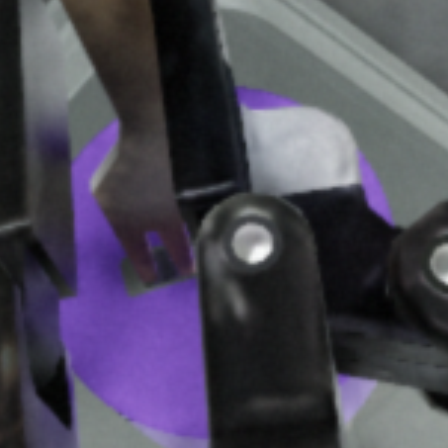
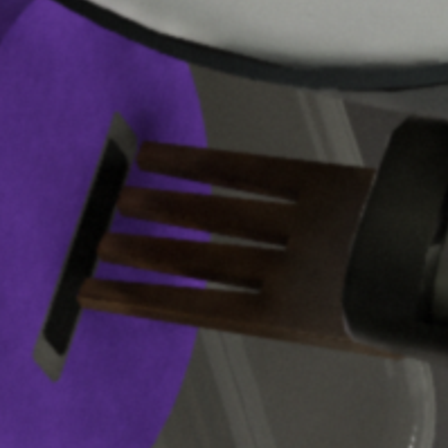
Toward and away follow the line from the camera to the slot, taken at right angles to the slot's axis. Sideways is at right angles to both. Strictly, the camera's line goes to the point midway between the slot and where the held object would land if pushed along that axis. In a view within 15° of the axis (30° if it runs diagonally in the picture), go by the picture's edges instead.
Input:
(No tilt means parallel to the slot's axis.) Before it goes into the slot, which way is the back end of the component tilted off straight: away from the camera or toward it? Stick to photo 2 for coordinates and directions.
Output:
The back end is tilted 3° away from the camera.

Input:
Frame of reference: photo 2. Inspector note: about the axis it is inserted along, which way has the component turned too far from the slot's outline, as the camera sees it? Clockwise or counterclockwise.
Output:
clockwise

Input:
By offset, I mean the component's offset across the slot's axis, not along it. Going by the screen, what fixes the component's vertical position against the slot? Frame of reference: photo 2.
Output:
Bring it lower

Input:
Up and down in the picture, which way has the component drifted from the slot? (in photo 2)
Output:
Up

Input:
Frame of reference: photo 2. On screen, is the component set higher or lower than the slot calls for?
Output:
higher

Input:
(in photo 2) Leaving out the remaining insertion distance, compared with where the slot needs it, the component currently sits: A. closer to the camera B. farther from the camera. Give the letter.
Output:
A

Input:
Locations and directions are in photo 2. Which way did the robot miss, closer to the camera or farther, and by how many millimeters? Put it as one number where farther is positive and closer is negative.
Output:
-2.5 mm

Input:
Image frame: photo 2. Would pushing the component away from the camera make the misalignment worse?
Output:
No

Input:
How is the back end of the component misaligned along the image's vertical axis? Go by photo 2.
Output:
Tilted down

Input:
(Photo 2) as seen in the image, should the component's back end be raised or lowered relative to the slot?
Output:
it should be raised.
